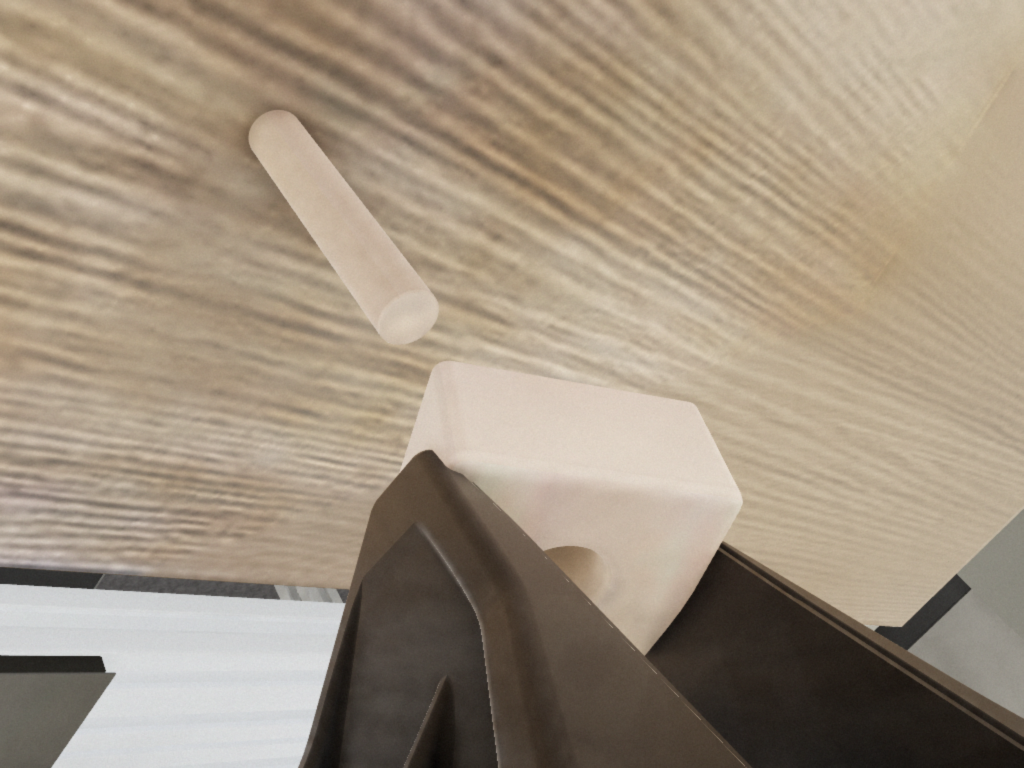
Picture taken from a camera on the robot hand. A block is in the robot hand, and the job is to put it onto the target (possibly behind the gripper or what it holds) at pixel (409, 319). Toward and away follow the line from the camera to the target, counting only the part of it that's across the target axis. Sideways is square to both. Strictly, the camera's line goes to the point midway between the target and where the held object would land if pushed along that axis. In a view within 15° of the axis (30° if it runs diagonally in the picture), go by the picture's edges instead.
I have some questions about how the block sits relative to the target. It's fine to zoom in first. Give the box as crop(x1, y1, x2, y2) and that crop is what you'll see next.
crop(310, 220, 770, 680)
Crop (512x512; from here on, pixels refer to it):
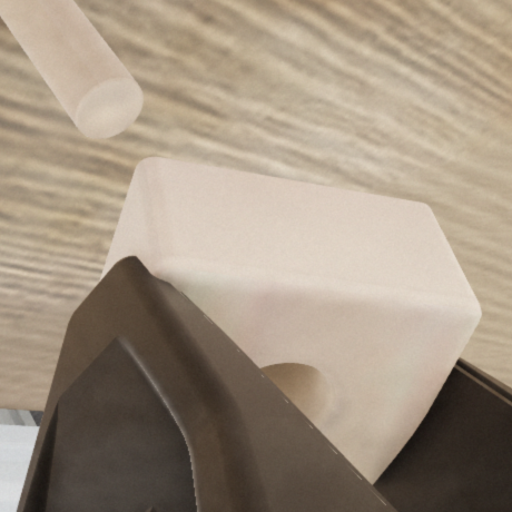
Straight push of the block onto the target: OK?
Not yet. Tilt the block's rear end 14° right and 17° farther from the camera, pivoting on its leading end. Shift the block 0.8 mm closer to the camera. Then push it straight on.
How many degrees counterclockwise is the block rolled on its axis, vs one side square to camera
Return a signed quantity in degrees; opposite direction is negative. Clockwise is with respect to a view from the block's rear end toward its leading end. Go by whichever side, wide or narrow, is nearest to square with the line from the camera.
-30
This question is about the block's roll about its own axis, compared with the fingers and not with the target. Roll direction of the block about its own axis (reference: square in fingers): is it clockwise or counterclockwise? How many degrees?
10° counterclockwise
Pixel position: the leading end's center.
[246, 293]
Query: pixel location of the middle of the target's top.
[111, 110]
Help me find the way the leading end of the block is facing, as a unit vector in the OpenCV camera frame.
[-0.16, -0.58, 0.80]
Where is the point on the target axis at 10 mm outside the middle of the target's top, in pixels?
[149, 164]
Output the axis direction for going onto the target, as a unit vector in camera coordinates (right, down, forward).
[-0.49, -0.63, 0.61]
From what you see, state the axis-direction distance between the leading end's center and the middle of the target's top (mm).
30.5
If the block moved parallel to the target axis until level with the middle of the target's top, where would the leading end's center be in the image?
[115, 113]
